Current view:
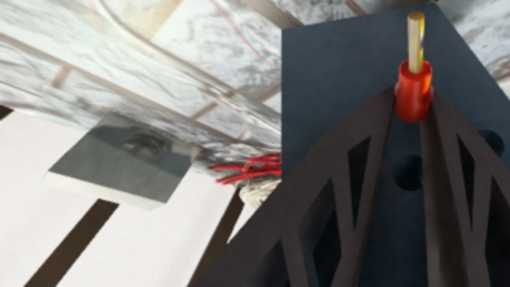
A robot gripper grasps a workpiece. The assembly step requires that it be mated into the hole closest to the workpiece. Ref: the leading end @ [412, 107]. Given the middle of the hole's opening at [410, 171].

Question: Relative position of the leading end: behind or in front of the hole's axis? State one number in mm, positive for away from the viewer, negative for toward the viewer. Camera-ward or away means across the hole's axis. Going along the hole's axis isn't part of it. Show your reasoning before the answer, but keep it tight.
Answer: Leading end at [412, 107], hole at [410, 171]
Gap along the axis ≈ 21.5 mm
Pushed straight in, it lands at [411, 143]
Its miss has a component of 28.4 px away from the viewer
Scale that way ≈ 2.88 px/mm
Offset = 28.4 / 2.88 = 9.9 mm
=> 9.9
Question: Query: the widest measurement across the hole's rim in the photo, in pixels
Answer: 37
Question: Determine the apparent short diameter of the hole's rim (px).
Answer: 36
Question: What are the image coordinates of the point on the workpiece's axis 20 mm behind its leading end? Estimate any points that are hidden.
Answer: [416, 58]
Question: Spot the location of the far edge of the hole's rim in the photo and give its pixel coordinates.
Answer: [411, 154]
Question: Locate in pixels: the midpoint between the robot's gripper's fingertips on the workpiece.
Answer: [414, 83]
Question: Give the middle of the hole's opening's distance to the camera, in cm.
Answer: 9.2 cm
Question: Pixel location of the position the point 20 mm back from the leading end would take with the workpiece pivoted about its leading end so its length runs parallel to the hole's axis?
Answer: [414, 58]
